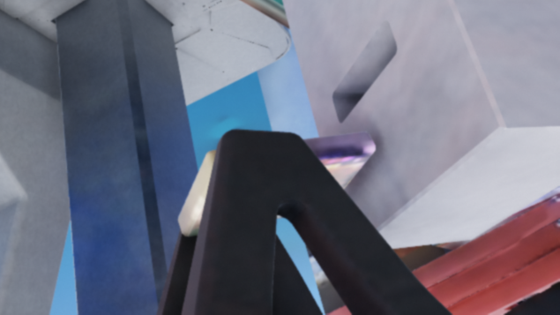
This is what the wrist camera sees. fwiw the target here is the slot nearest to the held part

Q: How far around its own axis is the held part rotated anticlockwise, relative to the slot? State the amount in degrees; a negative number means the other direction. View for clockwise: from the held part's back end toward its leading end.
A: +6
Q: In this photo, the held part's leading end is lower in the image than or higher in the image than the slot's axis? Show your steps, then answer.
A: Leading end at (347, 172), slot at (361, 75)
Gap along the axis ≈ 3.5 mm
Pushed straight in, it lands at (362, 171)
Its miss has a component of 96.3 px toward the bottom of the picture
Scale that way ≈ 4.91 px/mm
Offset = 96.3 / 4.91 = 19.6 mm
=> lower
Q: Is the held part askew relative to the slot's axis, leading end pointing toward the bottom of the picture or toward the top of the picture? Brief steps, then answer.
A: Leading end at (347, 172)
30 mm back along its center line: (210, 194)
If it were straight, that would be at (203, 181)
The difference has a component of 12.2 px toward the bottom of the picture
At about 5.47 px/mm, that's 12.2 / 5.47 = 2.2 mm
Its back end leans asin(2.2 / 30) = 4° that way, so its leading end points toward the top of the picture
=> up
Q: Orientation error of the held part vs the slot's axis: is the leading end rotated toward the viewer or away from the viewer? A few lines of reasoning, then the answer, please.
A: Leading end at (347, 172)
30 mm back along its center line: (210, 194)
If it were straight, that would be at (203, 181)
The difference has a component of 5.4 px toward the viewer
At about 1.52 px/mm, that's 5.4 / 1.52 = 3.6 mm
Its back end leans asin(3.6 / 30) = 7° that way, so its leading end points away from the viewer
=> away
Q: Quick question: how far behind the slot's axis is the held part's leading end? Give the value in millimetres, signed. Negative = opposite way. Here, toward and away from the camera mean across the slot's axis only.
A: +0.3
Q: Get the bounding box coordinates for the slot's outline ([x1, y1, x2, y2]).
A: [331, 16, 398, 125]
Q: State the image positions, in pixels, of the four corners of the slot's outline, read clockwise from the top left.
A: (386, 16), (398, 50), (340, 125), (331, 95)
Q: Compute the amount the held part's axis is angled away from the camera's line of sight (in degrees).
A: 56
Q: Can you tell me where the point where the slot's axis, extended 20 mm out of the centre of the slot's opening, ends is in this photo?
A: (269, 74)
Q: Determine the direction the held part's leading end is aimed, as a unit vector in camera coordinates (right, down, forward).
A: [0.87, -0.12, 0.47]
